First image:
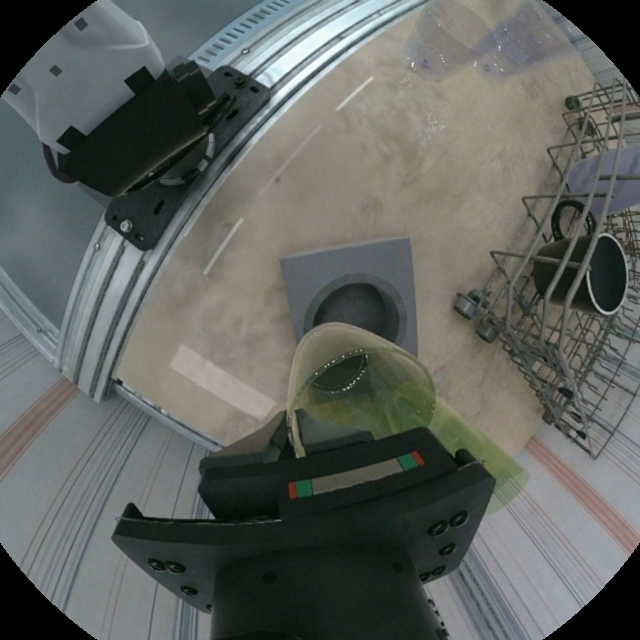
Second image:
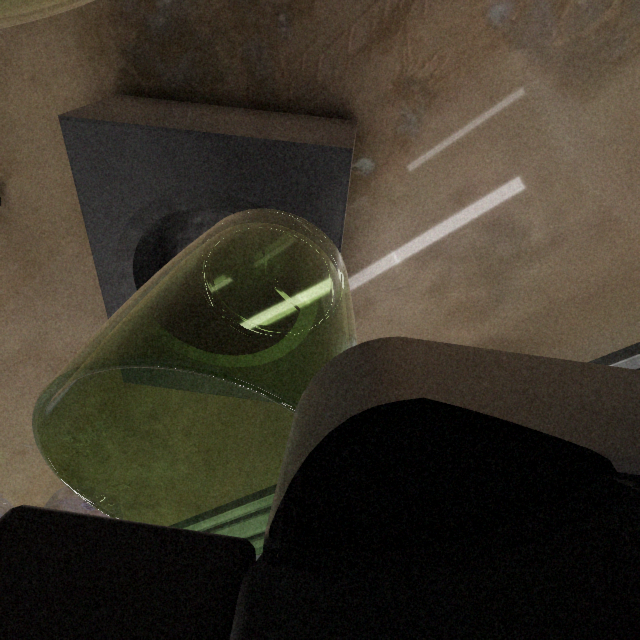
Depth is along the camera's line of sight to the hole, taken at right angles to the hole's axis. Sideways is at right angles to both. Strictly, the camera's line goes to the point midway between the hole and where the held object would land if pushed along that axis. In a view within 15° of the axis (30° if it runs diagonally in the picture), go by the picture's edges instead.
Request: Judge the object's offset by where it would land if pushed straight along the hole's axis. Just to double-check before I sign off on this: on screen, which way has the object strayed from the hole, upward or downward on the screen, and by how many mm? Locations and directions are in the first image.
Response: Downward, 21.4 mm
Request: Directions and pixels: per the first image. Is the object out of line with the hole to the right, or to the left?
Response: left
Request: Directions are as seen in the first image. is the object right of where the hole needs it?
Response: no
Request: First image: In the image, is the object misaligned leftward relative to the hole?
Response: Yes
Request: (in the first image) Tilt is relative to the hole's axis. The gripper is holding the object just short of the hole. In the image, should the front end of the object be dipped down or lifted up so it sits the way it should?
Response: up
